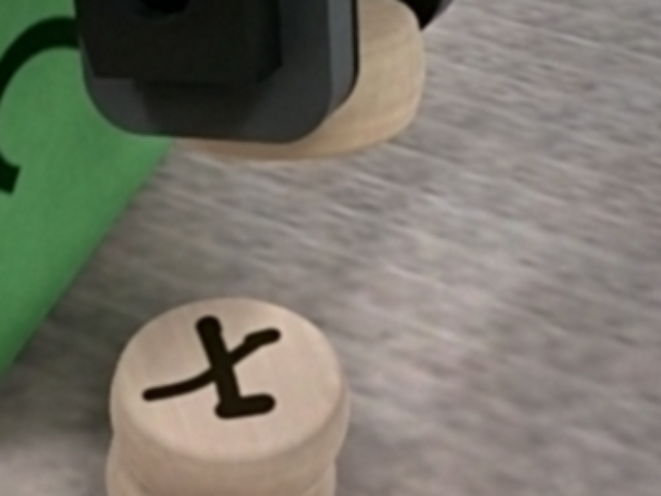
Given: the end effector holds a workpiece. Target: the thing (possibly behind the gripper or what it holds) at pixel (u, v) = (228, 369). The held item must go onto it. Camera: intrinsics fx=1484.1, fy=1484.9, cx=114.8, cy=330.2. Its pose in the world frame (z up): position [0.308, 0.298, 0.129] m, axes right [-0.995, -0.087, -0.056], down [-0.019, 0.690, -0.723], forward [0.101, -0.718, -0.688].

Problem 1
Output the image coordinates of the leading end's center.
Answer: (286, 121)
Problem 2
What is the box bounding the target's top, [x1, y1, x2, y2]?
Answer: [116, 293, 342, 454]
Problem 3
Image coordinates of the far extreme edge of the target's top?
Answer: (231, 292)
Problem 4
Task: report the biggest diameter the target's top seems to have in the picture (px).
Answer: 226
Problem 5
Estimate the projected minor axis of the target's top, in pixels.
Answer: 160
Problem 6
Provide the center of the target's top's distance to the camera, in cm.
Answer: 15.3 cm
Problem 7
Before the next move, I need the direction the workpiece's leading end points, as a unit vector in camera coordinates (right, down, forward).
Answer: [0.07, 0.89, 0.45]
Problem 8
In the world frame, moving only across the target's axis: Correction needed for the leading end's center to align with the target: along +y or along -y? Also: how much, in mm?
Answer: 6 mm +y
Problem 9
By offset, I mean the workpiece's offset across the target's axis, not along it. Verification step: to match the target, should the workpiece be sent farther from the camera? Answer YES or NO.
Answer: NO
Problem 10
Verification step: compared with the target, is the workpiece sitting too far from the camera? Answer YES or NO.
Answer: YES
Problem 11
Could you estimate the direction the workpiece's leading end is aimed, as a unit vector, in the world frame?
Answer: [-0.04, 0.29, -0.96]
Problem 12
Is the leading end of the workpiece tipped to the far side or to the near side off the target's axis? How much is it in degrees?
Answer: 17° to the near side
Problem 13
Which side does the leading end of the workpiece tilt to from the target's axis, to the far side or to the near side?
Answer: Near side
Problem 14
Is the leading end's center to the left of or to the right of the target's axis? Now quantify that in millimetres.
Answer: 5 mm right
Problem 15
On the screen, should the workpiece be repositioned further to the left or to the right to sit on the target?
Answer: It should be repositioned further to the left.
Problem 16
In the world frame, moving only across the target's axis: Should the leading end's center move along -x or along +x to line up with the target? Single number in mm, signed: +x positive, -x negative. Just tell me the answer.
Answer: 5
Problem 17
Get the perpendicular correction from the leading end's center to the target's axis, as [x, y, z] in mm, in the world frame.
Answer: [5.2, 6.2, 0.0]
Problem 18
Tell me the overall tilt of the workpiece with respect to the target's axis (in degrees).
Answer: 17
